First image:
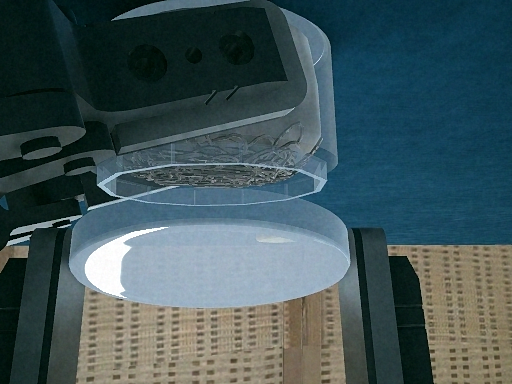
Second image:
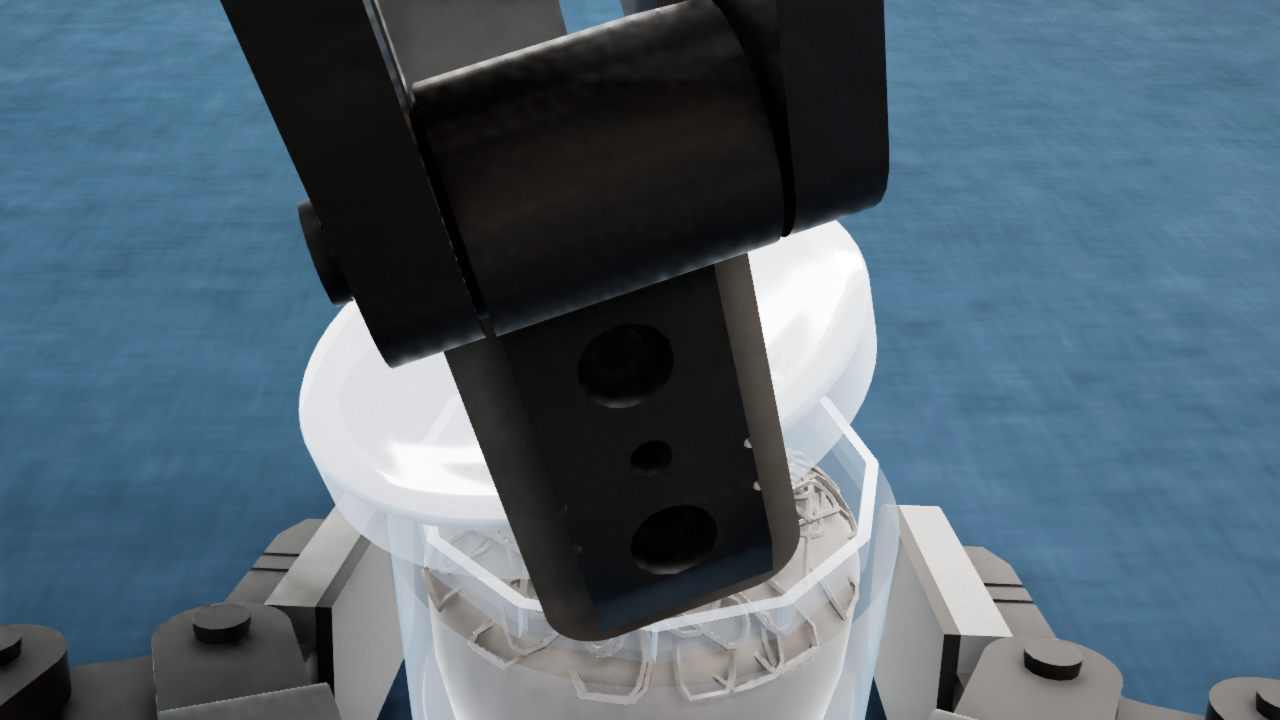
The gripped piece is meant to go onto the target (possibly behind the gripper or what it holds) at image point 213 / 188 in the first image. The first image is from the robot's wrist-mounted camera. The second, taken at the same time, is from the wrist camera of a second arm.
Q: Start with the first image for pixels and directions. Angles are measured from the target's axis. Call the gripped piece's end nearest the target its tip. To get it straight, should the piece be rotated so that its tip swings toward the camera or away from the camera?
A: Toward the camera
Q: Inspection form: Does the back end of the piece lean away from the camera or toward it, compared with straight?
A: The back end leans 14.4° toward the camera.
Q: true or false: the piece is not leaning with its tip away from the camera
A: false
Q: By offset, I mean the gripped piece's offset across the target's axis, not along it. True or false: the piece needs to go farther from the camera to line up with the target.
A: True
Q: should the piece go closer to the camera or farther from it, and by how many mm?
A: farther from the camera, 6 mm
